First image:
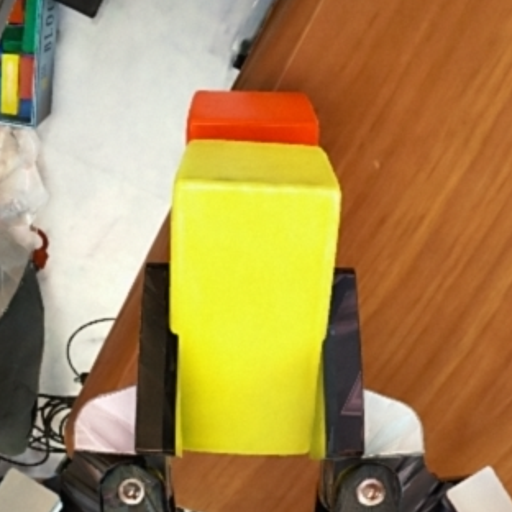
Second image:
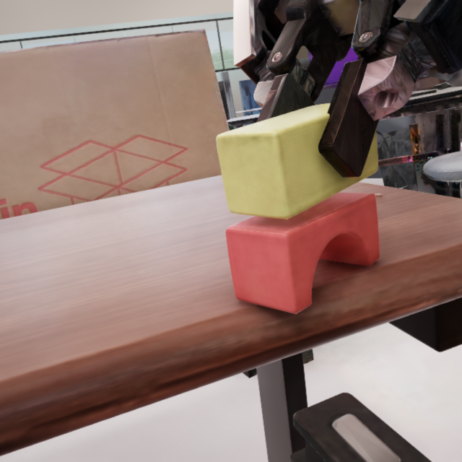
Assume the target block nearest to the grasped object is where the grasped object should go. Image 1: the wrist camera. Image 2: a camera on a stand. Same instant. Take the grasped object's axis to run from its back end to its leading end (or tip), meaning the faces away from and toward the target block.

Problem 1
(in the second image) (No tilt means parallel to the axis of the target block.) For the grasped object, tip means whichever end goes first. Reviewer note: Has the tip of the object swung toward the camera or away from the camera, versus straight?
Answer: The tip has swung 3.8° away from the camera.
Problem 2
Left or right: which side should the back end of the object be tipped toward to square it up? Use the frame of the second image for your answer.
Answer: Right
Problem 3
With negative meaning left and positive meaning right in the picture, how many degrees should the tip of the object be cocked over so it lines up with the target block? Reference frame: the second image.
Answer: -1.7°
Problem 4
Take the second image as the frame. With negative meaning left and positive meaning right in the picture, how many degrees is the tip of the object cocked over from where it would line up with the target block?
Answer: 1.7°
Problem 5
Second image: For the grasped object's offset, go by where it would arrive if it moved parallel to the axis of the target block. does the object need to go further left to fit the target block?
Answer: yes
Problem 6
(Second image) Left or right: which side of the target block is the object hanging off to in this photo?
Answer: right
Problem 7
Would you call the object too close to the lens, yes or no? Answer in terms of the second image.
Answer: No
